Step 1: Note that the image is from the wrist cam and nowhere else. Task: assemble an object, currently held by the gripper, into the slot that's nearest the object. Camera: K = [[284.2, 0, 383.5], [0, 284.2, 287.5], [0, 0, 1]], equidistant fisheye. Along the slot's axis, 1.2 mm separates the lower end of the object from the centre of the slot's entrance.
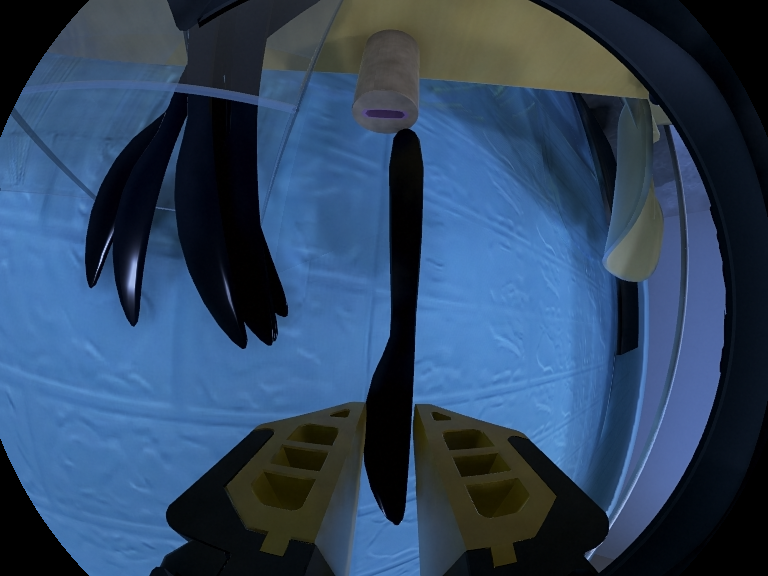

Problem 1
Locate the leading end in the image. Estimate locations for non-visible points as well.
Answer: [406, 130]

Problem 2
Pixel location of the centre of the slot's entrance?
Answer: [384, 114]

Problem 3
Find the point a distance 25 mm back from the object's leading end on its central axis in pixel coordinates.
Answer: [405, 177]

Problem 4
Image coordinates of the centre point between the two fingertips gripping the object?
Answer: [388, 413]

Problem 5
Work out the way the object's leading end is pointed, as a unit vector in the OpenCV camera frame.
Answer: [0.06, -0.99, 0.16]

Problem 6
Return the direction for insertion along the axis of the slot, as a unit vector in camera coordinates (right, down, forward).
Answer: [0.07, -0.99, 0.14]

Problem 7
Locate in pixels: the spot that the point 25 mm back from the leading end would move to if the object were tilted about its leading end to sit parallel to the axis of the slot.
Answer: [404, 177]

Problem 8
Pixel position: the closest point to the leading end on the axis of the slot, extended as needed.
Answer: [384, 116]

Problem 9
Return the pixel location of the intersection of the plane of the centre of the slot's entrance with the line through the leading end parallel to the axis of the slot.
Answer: [407, 128]

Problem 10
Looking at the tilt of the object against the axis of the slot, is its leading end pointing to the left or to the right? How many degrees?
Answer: 0°

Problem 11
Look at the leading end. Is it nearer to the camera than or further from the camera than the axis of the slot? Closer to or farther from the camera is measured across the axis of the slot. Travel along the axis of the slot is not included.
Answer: further

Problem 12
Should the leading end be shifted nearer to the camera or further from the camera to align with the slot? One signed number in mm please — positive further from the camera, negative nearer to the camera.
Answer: -8.6

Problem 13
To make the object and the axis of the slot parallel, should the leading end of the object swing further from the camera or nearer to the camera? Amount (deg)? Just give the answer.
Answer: 1° nearer

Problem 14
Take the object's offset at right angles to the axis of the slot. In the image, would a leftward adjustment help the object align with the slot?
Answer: Yes
